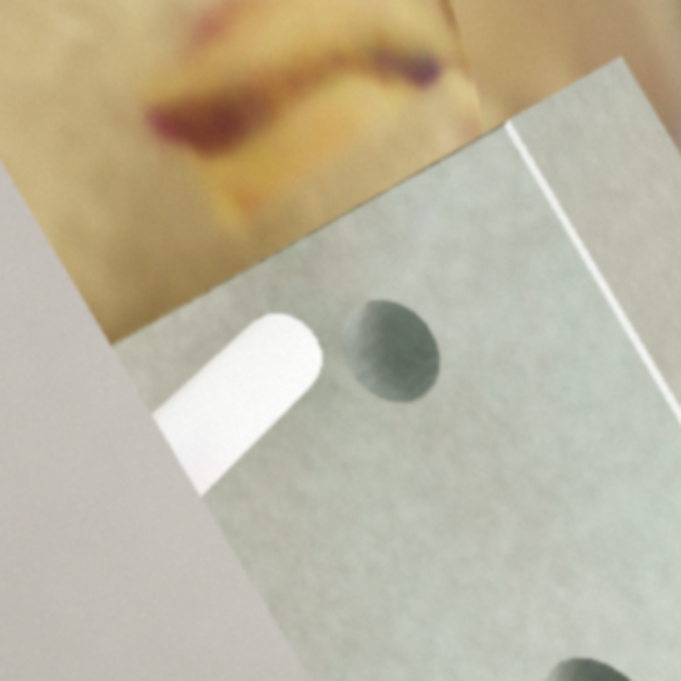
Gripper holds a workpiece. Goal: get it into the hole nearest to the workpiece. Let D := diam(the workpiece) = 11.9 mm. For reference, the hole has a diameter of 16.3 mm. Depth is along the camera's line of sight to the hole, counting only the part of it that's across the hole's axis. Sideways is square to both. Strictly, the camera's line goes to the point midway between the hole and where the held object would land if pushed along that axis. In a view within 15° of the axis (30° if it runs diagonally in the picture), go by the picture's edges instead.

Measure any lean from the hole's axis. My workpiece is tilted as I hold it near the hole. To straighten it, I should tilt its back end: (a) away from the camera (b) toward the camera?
b
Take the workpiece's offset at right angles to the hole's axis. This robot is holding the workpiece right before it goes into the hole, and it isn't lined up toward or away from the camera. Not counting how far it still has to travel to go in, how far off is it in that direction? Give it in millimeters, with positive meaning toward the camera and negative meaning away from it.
-1 mm
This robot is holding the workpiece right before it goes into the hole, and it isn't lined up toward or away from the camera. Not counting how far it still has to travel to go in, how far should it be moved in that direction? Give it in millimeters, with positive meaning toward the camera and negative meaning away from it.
+1 mm
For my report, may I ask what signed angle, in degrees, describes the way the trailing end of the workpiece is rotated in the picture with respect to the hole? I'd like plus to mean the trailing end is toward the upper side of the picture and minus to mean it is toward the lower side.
-6.9°
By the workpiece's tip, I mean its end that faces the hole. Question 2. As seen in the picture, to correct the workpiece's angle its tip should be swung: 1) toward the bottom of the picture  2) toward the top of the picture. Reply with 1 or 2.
1
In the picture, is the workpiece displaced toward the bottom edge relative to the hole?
No
